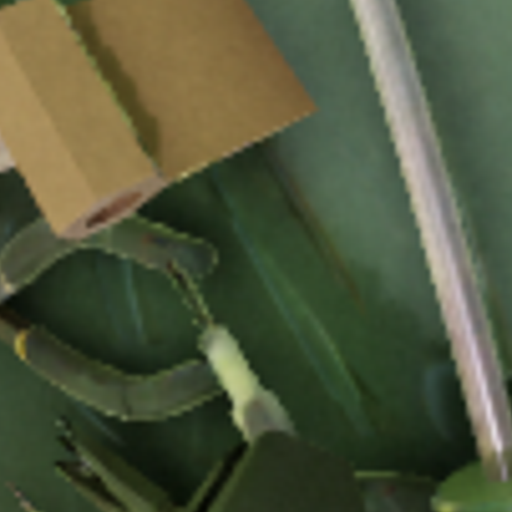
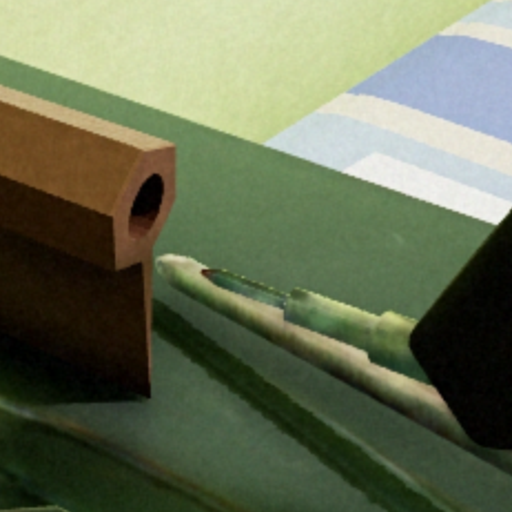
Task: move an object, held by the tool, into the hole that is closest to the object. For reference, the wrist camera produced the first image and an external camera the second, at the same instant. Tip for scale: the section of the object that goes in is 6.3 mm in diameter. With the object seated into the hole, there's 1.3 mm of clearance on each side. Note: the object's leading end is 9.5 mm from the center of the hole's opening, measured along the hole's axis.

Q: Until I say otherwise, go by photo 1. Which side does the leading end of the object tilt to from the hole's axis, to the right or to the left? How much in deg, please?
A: right, 1.7 degrees

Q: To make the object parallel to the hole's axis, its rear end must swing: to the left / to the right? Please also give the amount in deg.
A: right, 1.7 degrees

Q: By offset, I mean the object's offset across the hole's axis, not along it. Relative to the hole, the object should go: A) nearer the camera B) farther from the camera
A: A

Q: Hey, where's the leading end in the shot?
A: (169, 260)

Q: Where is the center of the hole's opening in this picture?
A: (114, 209)

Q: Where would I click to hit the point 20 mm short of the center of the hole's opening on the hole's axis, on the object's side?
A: (188, 332)

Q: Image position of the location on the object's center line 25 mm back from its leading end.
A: (258, 413)

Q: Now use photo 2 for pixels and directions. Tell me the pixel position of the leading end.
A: (201, 271)

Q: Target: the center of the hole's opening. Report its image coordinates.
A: (146, 207)

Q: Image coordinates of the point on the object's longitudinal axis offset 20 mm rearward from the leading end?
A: (353, 327)

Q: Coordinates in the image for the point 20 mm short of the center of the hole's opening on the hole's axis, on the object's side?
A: (291, 260)

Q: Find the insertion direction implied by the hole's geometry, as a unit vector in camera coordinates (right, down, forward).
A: [-0.84, -0.31, 0.46]

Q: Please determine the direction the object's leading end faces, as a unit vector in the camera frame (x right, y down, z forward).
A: [-0.83, -0.29, 0.48]

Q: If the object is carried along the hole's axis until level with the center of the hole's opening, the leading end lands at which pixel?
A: (135, 245)

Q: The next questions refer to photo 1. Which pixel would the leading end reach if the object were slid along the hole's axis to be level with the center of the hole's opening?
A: (135, 203)
